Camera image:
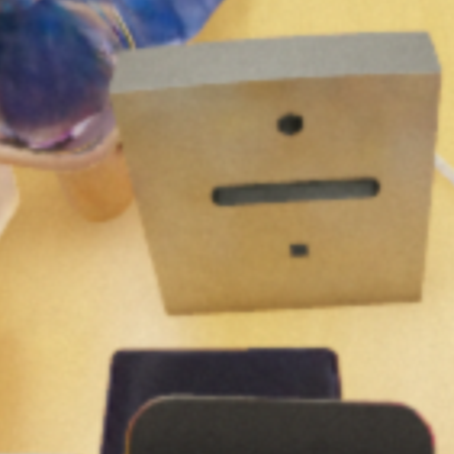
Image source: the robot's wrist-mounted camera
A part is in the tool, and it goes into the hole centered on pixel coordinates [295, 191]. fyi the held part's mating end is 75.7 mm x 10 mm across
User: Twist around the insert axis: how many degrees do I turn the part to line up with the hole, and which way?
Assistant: 5°, counterclockwise
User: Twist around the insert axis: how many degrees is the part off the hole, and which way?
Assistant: 5°, clockwise
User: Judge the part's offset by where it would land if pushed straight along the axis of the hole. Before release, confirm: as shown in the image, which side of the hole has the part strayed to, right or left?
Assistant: Left
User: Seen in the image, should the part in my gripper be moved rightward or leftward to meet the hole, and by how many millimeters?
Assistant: Rightward, 27 mm
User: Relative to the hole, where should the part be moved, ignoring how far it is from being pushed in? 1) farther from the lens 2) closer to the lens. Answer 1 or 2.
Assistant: 1
